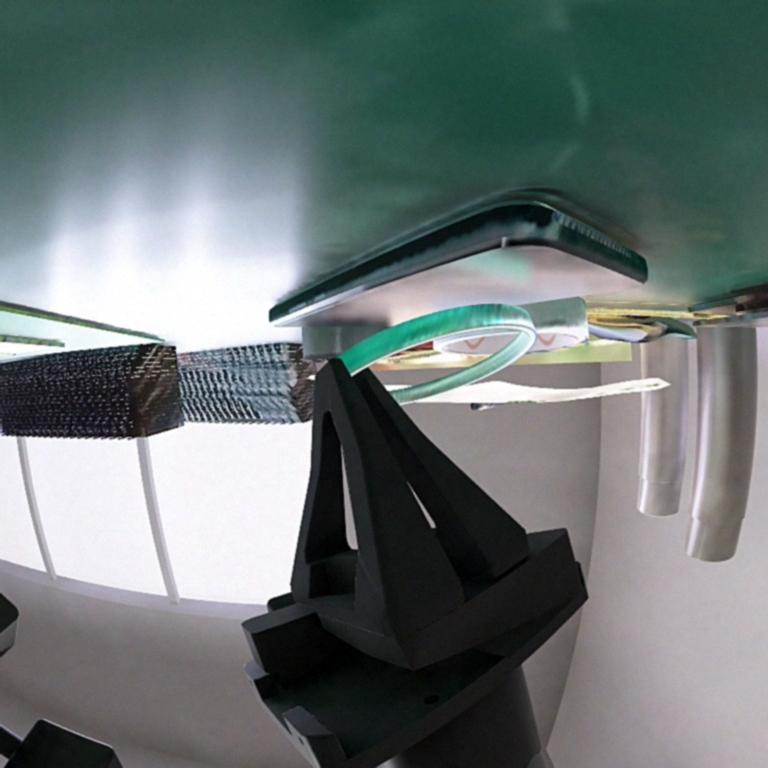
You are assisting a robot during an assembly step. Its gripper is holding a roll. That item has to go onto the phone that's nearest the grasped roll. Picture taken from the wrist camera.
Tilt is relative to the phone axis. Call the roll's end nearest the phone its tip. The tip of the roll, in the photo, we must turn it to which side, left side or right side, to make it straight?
right

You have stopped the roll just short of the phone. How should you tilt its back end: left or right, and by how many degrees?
Left, 14.3°

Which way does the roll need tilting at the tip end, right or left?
Right

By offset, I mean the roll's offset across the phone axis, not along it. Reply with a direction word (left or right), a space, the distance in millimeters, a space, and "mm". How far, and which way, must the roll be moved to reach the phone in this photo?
left 1.5 mm

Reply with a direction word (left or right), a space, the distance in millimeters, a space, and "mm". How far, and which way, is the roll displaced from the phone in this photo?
right 1.5 mm

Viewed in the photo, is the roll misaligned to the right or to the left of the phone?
Right

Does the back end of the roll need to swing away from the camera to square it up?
Yes

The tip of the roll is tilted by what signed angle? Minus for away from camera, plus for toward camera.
-16.6°
